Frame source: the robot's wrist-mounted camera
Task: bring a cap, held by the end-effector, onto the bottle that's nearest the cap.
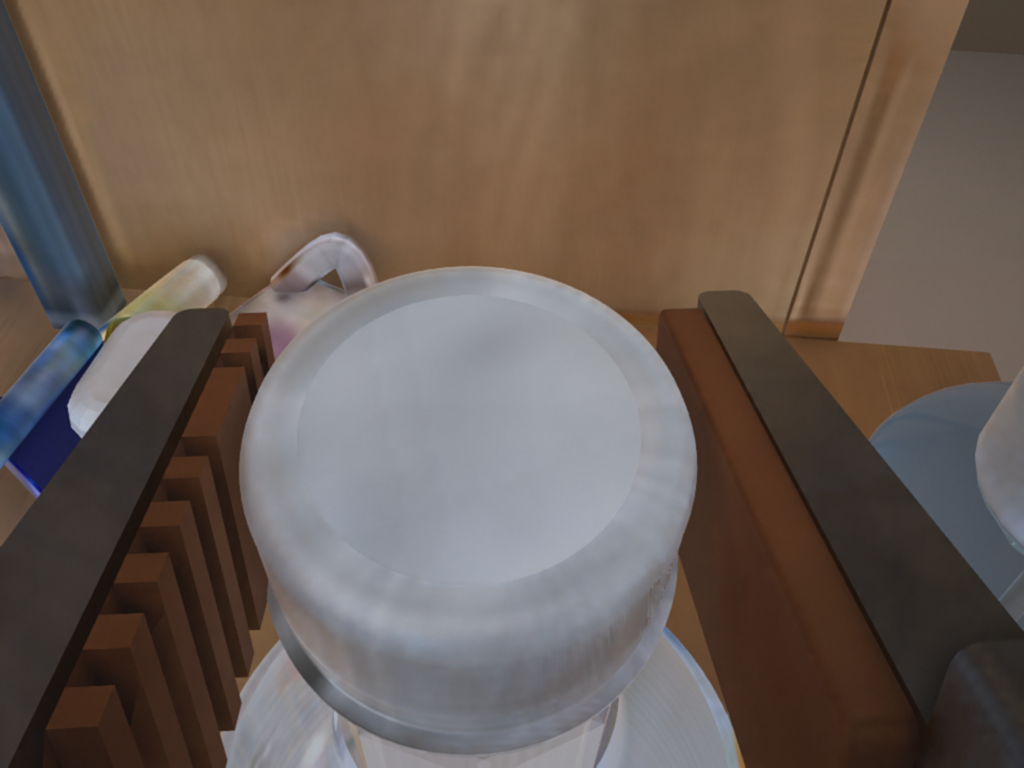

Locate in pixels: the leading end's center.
(472, 546)
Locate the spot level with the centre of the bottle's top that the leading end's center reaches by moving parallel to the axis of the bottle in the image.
(473, 586)
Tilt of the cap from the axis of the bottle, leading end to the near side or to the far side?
far side
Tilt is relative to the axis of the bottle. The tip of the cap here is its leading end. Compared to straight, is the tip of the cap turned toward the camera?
No
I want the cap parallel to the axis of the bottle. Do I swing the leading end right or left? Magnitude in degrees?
0.2° left
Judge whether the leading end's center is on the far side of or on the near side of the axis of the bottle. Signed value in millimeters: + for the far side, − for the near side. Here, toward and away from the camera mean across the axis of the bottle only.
+2.8
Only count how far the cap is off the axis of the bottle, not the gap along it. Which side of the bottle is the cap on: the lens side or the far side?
the far side
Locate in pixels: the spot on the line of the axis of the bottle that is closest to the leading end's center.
(477, 579)
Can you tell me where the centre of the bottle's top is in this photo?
(478, 618)
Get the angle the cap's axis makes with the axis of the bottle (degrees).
7.2
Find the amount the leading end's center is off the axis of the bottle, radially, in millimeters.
2.8
